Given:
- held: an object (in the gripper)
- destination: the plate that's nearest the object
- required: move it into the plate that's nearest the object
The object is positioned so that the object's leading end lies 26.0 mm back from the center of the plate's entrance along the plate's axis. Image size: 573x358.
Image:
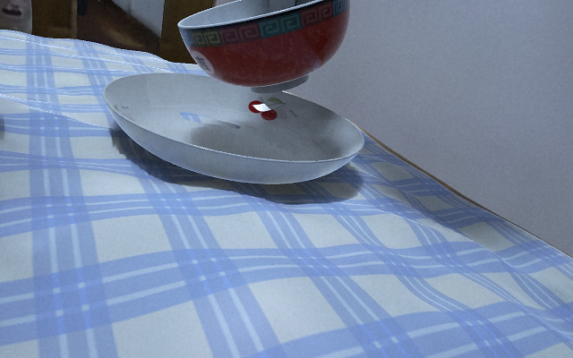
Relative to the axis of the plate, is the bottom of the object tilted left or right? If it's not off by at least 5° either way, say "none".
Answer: Right
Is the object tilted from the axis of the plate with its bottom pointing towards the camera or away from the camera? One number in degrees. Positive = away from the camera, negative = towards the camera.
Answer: 5
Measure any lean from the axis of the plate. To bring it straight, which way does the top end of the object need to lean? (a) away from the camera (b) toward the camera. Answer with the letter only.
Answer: a
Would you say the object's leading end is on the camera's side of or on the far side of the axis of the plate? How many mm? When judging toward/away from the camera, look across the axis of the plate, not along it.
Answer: Unclear from this view: probably between 11.0 mm to the camera's side and 1.0 mm to the far side. I'd look again from closer, or from another side.
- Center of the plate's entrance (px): (240, 108)
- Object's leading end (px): (279, 82)
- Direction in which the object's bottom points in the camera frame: [0.20, 0.86, 0.48]
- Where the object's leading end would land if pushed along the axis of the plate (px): (272, 116)
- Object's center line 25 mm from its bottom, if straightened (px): (287, 47)
